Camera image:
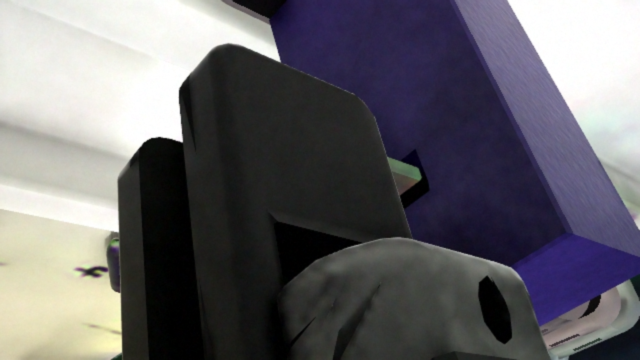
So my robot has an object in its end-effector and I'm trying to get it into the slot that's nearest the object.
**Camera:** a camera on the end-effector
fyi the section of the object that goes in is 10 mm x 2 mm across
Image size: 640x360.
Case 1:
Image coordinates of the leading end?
(393, 193)
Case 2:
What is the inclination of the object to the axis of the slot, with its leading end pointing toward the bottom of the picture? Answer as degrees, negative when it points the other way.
0
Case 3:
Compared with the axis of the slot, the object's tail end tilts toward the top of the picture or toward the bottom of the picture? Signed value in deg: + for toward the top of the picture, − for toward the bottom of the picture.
0
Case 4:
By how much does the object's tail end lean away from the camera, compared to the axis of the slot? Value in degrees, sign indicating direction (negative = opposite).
1
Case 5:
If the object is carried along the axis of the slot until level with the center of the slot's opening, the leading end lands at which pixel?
(417, 201)
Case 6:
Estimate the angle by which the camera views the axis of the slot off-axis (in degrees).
44 deg
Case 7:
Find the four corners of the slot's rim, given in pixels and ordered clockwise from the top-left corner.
(345, 204), (415, 148), (431, 189), (357, 243)
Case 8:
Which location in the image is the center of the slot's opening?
(385, 197)
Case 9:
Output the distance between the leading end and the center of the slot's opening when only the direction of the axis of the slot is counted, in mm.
5 mm
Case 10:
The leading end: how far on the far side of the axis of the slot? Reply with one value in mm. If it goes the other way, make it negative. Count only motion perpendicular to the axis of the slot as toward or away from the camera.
-6
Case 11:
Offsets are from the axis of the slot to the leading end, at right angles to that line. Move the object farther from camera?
Yes
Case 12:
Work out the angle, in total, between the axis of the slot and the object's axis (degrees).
1 deg
